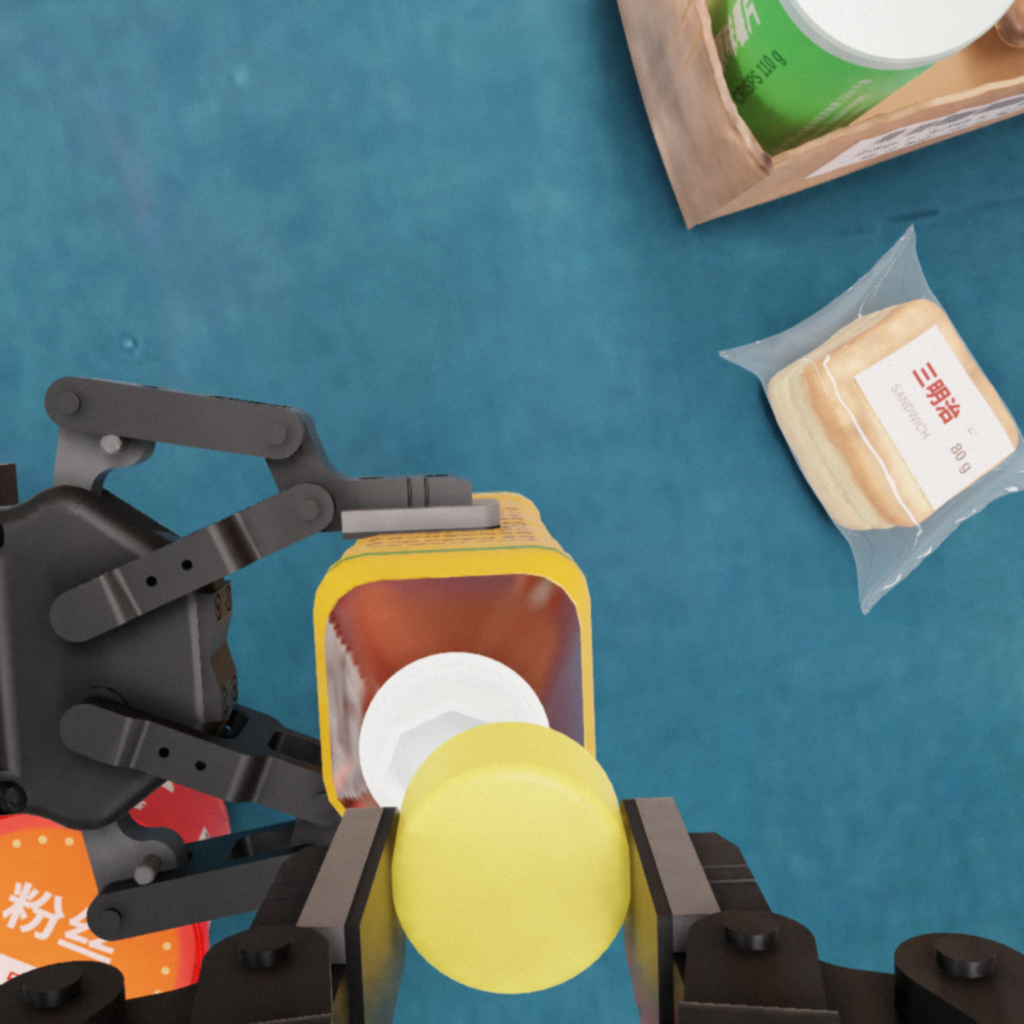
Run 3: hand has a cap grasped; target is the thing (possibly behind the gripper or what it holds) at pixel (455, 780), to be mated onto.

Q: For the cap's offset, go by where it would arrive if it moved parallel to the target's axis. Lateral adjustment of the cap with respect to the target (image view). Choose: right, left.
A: Left

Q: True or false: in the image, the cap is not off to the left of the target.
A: True

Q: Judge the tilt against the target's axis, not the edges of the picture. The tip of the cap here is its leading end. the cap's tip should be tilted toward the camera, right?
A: no

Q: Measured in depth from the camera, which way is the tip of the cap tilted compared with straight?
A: Toward the camera

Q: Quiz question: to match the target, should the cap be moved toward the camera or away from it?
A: Toward it

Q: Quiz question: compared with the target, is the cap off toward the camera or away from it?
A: Away from it
